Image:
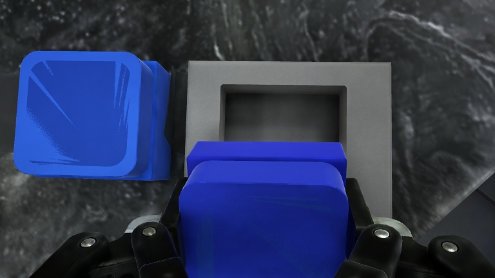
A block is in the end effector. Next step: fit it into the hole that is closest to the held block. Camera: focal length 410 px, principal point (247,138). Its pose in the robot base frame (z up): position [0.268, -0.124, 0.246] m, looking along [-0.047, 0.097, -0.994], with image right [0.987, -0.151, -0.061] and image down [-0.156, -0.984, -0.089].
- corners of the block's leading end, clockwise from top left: (195,140), (342,142), (335,267), (204,262)
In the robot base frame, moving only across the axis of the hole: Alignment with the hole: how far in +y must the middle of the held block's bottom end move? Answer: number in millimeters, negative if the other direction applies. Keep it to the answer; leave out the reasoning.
27.0
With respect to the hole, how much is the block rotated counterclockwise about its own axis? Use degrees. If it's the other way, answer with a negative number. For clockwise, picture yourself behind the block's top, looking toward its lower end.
1
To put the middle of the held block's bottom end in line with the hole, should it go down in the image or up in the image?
up
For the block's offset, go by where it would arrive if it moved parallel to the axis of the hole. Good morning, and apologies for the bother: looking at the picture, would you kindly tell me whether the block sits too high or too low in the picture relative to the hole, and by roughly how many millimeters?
Too low, by 28.4 mm
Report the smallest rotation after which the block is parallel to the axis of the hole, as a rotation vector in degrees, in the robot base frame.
[-24, 6, 0]
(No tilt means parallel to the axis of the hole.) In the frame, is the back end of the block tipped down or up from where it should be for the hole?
down
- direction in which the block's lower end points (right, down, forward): [0.10, -0.33, 0.94]
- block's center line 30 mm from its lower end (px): (264,243)
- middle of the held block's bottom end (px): (268,206)
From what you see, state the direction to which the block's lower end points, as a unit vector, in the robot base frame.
[0.11, 0.40, -0.91]
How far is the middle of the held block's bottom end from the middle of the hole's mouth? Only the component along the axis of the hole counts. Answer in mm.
Can't tell exactly when looking along the axis: probably 2 to 24 mm. A side view would settle it.
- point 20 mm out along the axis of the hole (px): (282,144)
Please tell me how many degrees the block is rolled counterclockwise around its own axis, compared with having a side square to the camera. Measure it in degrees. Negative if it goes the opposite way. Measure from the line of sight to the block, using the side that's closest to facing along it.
6
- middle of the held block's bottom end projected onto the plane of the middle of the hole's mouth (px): (268,203)
